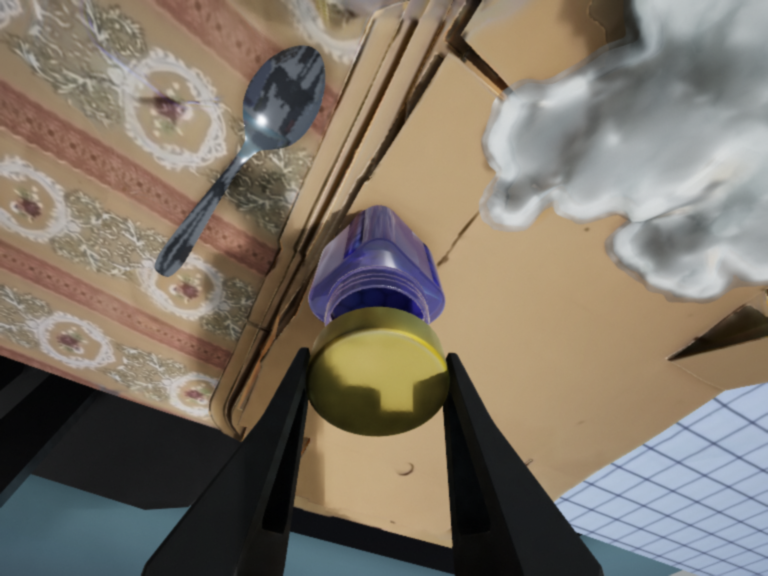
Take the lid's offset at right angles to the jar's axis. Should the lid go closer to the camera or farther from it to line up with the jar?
Farther
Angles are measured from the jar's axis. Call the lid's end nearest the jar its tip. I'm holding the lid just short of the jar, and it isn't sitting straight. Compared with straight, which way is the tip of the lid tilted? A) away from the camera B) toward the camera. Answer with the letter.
A
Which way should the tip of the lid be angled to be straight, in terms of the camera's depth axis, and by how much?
Toward the camera, 3°
